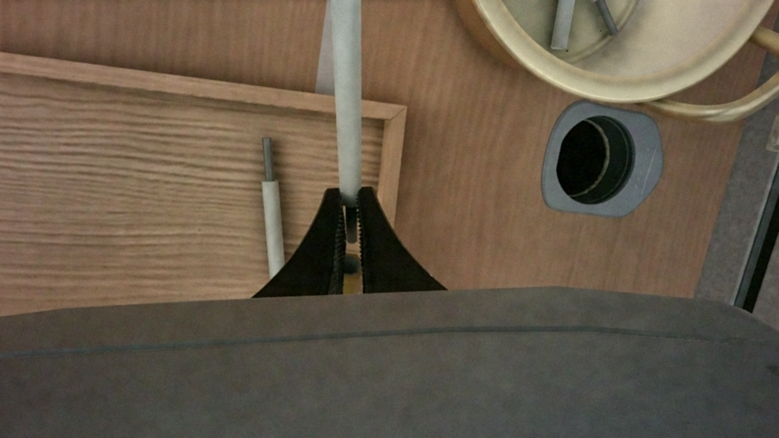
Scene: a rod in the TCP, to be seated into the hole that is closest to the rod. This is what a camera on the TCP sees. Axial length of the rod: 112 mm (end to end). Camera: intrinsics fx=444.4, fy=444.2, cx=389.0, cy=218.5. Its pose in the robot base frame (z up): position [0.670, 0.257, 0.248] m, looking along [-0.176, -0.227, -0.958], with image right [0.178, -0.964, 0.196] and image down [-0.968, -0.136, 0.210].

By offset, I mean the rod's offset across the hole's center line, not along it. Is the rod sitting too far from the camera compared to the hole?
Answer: No
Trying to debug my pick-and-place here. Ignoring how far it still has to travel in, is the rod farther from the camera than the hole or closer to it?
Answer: Closer
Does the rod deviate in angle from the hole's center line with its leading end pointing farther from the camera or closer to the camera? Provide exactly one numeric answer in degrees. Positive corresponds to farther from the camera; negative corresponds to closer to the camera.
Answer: 3
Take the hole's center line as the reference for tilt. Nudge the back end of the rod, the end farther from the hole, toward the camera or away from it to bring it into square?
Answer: Away from it
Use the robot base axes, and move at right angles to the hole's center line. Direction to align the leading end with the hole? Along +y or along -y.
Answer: -y
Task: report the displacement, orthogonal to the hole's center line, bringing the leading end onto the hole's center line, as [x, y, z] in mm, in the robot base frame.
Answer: [2.3, -2.7, -3.7]
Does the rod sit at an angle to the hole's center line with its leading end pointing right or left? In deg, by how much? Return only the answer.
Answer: 12° right
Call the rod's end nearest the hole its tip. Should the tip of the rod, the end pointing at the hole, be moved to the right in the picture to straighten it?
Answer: No
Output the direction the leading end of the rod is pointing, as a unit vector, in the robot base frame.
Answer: [-0.82, -0.22, -0.53]
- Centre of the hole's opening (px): (348, 265)
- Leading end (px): (351, 240)
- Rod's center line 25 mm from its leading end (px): (350, 194)
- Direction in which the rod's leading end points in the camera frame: [-0.04, 0.71, 0.70]
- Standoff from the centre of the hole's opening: 21 mm
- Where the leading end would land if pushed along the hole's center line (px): (342, 272)
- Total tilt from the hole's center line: 12°
